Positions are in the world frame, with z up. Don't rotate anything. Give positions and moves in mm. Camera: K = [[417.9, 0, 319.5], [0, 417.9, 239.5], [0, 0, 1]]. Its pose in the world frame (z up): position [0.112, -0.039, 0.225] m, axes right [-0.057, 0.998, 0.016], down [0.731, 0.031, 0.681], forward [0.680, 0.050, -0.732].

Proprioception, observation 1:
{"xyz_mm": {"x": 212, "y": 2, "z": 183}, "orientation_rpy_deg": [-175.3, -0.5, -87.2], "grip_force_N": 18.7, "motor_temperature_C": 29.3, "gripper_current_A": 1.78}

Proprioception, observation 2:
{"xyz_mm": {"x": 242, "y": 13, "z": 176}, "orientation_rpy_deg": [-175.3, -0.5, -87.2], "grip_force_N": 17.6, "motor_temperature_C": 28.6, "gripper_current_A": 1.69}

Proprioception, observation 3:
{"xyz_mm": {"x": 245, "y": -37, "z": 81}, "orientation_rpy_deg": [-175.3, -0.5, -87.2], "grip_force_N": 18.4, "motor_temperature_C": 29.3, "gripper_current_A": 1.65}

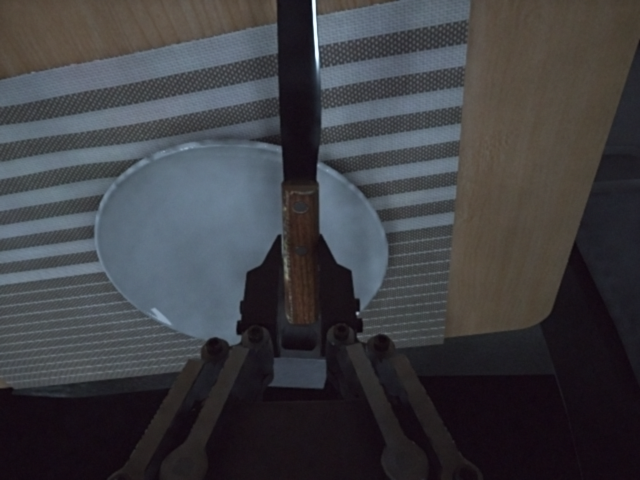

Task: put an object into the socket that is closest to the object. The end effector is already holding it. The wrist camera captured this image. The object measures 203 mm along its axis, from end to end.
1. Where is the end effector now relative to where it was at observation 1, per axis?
{"x": 33, "y": -39, "z": -102}
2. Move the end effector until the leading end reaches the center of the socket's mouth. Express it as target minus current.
{"x": 27, "y": -2, "z": -3}
